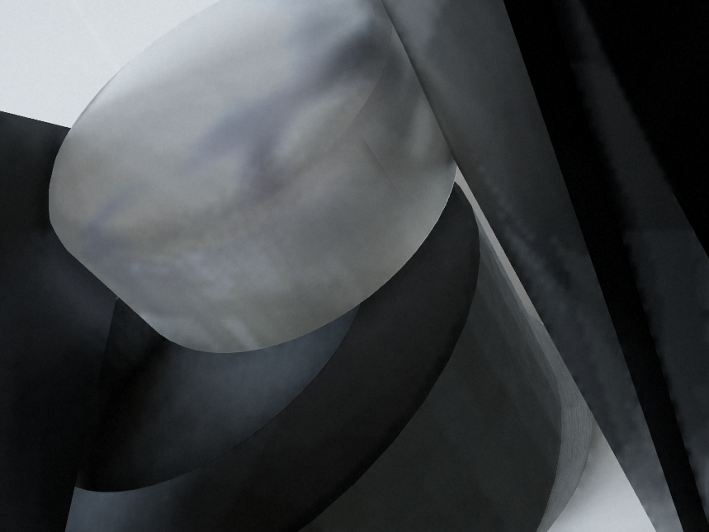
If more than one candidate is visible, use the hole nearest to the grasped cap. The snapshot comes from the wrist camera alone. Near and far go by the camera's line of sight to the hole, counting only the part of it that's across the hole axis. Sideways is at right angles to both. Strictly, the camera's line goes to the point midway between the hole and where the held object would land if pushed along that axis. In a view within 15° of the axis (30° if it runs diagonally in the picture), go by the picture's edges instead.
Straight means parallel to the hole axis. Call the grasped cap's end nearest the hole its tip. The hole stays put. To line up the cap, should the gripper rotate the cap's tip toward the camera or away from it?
Rotate the tip 9.8° toward the camera.
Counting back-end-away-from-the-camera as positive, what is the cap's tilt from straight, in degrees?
-9.8 degrees
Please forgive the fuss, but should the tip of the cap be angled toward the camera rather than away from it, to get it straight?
Yes
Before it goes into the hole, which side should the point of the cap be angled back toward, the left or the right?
It should be angled back toward the left.
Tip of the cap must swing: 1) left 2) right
1
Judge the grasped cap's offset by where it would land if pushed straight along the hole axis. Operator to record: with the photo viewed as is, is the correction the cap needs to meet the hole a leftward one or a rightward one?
Leftward
